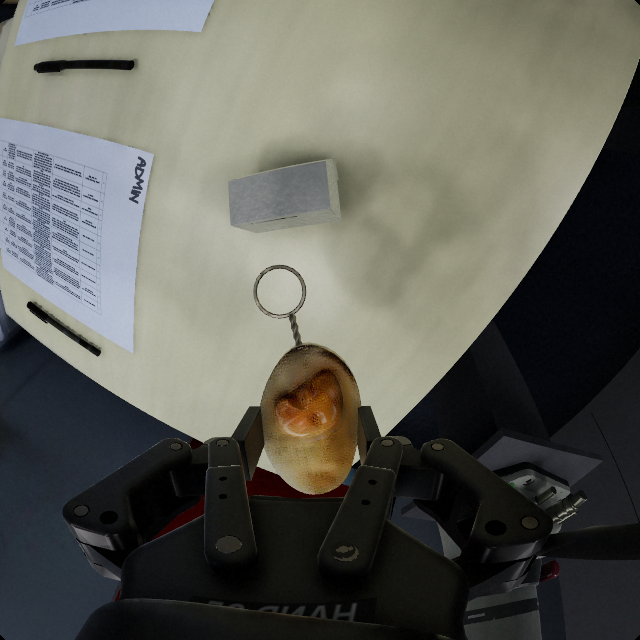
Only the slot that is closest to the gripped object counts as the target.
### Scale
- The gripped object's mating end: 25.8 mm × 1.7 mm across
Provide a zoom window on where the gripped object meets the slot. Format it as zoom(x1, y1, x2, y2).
zoom(100, 120, 440, 460)
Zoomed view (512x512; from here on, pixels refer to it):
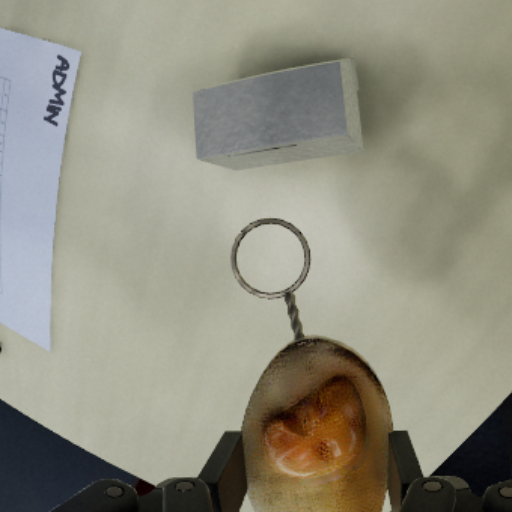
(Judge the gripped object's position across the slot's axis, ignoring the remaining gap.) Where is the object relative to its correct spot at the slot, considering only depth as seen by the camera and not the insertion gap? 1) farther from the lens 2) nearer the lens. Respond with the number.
2
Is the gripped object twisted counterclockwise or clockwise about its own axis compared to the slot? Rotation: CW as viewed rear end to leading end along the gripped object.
clockwise
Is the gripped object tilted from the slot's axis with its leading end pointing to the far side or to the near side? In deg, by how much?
1 degree to the near side
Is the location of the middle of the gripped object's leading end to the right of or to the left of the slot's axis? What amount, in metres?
0.0003 m left
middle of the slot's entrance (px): [261, 150]
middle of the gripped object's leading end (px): [266, 218]
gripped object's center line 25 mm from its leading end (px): [273, 296]
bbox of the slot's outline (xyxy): [225, 144, 298, 157]
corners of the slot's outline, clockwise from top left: [225, 156], [296, 144], [298, 145], [228, 157]
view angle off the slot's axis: 78 degrees
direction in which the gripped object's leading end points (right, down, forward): [-0.08, -0.99, -0.13]
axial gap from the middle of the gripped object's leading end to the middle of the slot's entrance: 0.0251 m
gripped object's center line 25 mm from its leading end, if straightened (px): [274, 296]
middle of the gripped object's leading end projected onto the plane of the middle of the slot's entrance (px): [259, 141]
